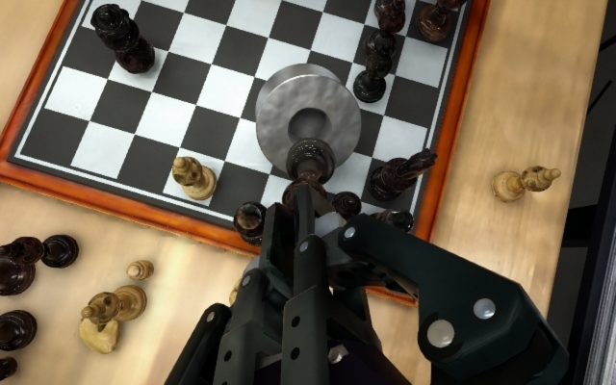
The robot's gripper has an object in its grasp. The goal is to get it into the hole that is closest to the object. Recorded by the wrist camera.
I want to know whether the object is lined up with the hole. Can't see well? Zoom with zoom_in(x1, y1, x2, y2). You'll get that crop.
zoom_in(230, 70, 370, 210)
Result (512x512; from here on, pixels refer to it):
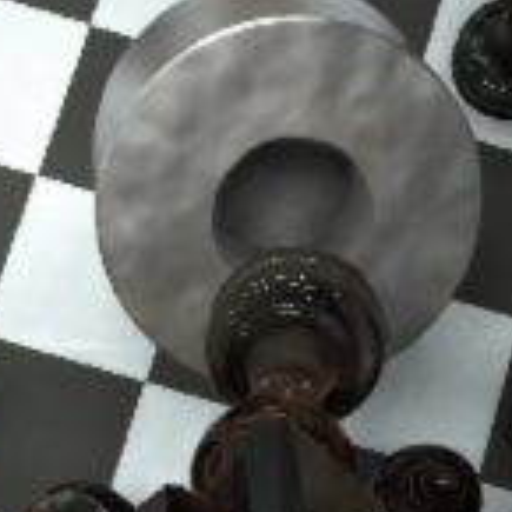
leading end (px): (297, 328)
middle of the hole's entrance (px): (293, 217)
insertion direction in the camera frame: [-0.13, -0.49, 0.86]
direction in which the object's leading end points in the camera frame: [0.06, -0.51, 0.86]
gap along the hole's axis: 48.0 mm
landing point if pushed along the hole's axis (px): (263, 224)
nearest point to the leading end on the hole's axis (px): (333, 321)
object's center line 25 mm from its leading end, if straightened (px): (321, 401)
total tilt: 10.7°
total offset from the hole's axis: 5.8 mm
